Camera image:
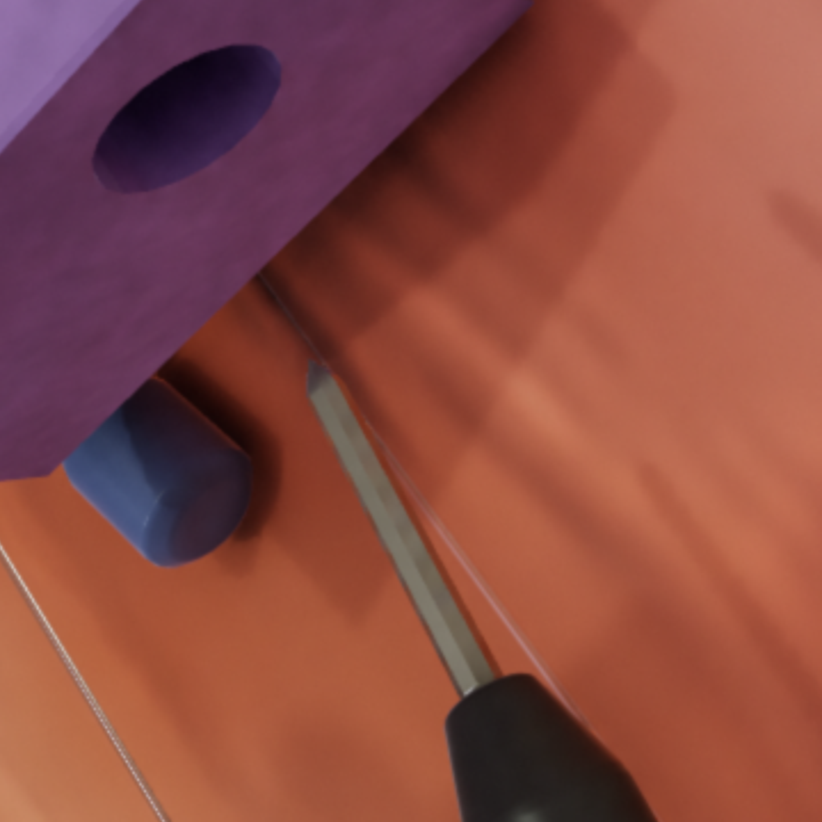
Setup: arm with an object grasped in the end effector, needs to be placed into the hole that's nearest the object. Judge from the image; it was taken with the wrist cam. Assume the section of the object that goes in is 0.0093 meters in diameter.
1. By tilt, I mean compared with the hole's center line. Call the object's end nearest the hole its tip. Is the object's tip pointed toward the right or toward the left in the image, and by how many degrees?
Toward the right, 6°
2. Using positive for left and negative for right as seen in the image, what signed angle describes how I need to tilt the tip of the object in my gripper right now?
6°
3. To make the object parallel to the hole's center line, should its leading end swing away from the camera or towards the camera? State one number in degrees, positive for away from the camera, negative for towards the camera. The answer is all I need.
-9
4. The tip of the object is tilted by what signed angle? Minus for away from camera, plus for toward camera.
-9°
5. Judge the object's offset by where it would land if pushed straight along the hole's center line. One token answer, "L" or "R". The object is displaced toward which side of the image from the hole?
L
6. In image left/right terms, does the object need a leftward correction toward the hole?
No
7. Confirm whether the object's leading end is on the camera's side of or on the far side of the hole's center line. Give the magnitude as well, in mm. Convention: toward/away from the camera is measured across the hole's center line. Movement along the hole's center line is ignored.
2.0 mm to the far side
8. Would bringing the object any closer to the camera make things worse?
No
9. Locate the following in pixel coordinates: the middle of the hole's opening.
(189, 121)
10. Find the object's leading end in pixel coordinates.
(307, 357)
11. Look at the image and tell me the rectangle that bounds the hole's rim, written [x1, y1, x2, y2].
[93, 44, 281, 193]
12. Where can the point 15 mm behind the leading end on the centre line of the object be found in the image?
(423, 576)
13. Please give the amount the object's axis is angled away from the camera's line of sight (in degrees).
63
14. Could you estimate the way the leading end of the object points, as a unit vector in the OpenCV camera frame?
[-0.45, -0.76, 0.48]
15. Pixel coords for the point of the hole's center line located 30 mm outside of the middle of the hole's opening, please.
(472, 524)
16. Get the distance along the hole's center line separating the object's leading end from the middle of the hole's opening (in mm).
16.0
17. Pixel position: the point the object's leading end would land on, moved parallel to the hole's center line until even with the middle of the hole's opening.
(166, 154)
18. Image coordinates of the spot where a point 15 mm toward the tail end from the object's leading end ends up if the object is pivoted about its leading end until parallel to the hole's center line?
(454, 569)
